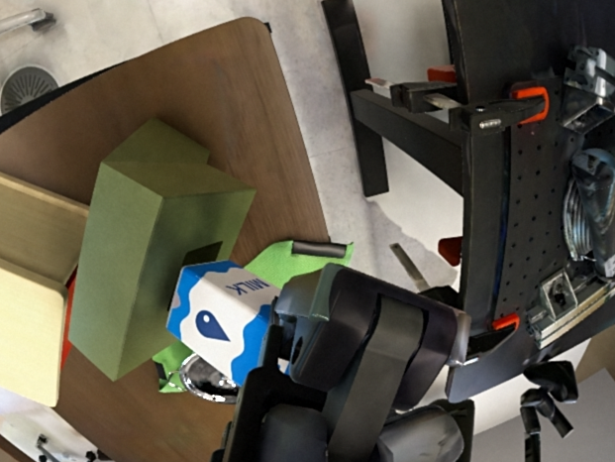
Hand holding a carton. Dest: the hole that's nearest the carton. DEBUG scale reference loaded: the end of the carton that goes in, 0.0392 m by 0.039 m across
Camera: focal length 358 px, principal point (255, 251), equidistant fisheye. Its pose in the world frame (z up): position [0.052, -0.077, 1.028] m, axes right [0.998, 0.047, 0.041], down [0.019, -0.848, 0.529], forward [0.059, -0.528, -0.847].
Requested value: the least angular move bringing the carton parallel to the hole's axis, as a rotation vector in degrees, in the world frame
[6, 8, -6]

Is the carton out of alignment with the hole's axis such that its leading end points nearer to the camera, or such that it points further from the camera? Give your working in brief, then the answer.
If it were straight, the carton would be seen about 69° from end-on
It's seen about 57° from end-on
Its rear end leans 69 - 57 = 12° nearer to the camera, so its leading end points further from the camera
Answer: Further

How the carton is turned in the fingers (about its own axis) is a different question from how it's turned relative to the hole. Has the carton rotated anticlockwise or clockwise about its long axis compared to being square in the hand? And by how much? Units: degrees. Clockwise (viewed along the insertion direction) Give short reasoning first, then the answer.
Across its leading end, its midline runs from (187, 320) to (204, 261)
Square in the fingers, that would run from (186, 320) to (204, 261)
So it's rolled about 2° anticlockwise
Answer: Anticlockwise, 2 degrees

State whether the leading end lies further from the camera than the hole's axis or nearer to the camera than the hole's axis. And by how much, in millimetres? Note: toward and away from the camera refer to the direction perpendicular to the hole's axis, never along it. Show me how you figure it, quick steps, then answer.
Leading end at (195, 292), hole at (195, 275)
Gap along the axis ≈ 9.4 mm
Pushed straight in, it lands at (182, 283)
Its miss has a component of 6.4 px nearer to the camera
Scale that way ≈ 0.68 px/mm
Offset = 6.4 / 0.68 = 9.4 mm
Answer: Nearer, 9.4 mm

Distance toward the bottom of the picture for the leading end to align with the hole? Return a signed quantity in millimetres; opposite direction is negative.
-8.3

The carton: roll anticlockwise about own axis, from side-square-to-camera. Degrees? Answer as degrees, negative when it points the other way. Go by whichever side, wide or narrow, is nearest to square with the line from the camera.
31
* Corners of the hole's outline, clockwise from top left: (186, 252), (223, 239), (203, 293), (165, 313)
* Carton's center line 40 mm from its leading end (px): (251, 329)
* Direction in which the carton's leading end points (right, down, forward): [-0.78, -0.41, 0.47]
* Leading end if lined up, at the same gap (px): (208, 283)
